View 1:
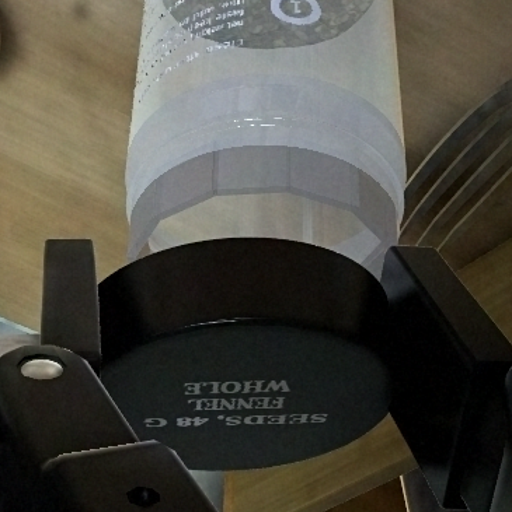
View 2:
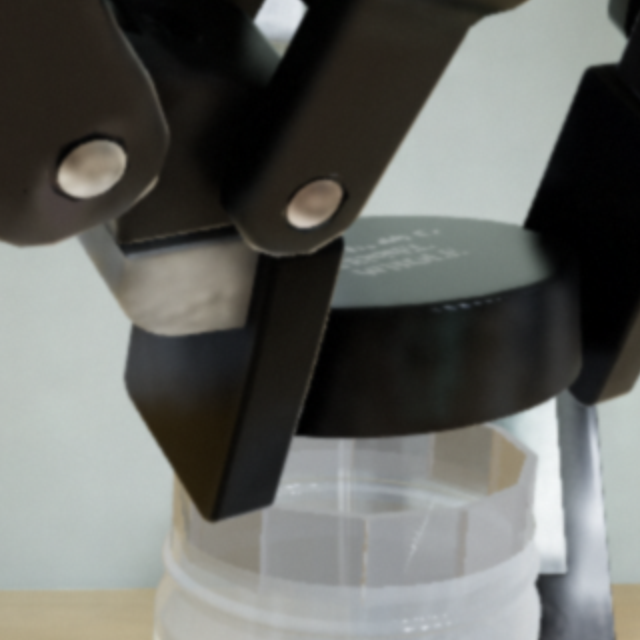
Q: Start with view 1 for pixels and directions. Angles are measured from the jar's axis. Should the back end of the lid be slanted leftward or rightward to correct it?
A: It should be slanted leftward.

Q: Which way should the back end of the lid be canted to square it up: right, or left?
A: It should be canted left.

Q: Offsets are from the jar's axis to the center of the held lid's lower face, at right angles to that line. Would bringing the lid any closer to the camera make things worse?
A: No

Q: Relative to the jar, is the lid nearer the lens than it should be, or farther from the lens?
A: Farther

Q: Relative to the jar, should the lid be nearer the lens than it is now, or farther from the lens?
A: Nearer

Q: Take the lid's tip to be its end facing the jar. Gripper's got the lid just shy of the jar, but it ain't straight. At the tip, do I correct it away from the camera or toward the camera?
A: Away

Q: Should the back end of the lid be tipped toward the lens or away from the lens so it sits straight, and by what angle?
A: Toward the lens, 2°

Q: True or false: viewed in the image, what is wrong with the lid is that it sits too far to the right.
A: False

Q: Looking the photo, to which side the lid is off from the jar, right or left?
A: Left

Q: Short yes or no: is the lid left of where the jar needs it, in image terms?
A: Yes
